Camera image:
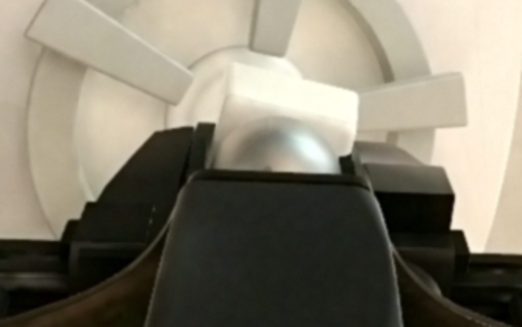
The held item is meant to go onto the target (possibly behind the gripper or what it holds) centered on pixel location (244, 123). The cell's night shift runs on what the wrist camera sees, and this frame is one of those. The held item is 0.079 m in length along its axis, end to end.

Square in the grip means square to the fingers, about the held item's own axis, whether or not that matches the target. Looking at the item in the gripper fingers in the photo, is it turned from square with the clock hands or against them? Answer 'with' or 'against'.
with
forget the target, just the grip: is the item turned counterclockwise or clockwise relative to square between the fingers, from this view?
clockwise
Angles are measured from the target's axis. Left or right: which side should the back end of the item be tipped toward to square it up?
Right
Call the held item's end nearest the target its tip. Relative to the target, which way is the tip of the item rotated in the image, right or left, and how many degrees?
Right, 12 degrees
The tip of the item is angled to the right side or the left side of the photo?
It is angled to the right side.
